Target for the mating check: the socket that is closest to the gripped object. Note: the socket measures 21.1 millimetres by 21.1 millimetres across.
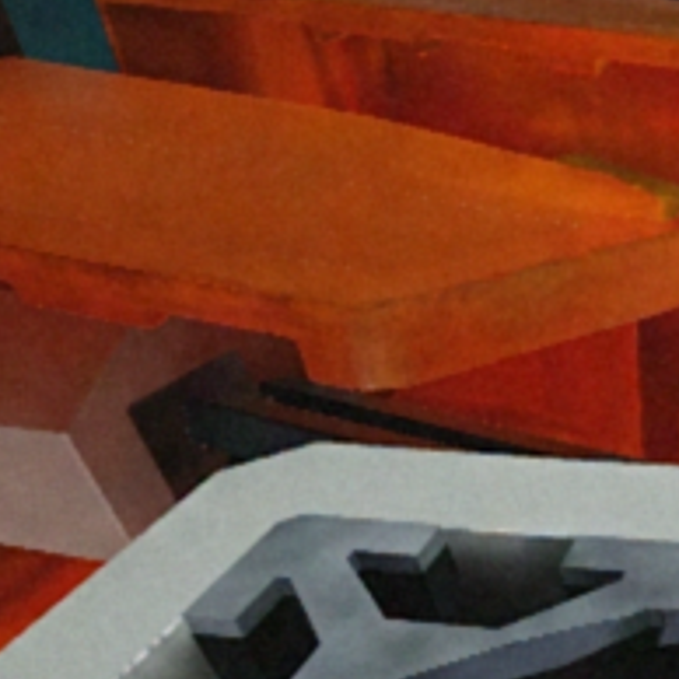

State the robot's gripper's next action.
Tilt the gripped object's rear end 7° toward the top of the picture, pivoting on its leading end. Roll it 16° anticlockwise, as seen from its rear end. Shift the gripped object 1.0 mm toward the top of the picture and 3.7 mm toward the viewer. Then push it straight in.
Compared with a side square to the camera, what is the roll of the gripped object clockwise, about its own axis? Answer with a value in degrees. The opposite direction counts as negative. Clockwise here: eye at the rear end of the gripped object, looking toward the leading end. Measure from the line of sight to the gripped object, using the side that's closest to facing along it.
-27
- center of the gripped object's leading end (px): (250, 446)
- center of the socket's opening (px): (214, 436)
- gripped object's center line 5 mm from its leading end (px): (273, 452)
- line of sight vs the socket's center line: 40°
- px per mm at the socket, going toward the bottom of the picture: 6.3
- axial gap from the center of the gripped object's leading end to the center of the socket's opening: 3.4 mm
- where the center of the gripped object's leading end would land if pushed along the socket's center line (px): (234, 444)
